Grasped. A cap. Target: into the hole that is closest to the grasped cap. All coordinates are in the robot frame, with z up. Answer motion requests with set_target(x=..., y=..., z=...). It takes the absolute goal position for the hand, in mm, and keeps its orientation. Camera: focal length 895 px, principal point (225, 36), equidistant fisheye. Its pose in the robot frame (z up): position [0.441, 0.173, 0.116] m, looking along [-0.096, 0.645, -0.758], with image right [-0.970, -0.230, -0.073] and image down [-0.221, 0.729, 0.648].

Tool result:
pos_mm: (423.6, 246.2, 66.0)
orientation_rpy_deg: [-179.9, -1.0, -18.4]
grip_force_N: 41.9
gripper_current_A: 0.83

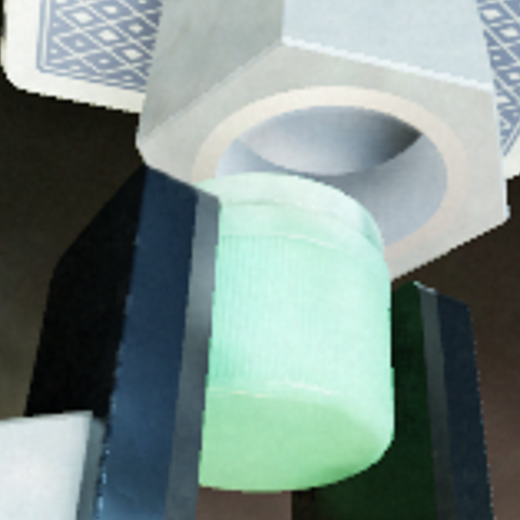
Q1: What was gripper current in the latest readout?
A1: 0.83 A

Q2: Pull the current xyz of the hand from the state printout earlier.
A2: (423.6, 246.2, 66.0)

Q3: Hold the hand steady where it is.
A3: set_target(x=423.6, y=246.2, z=66.0)
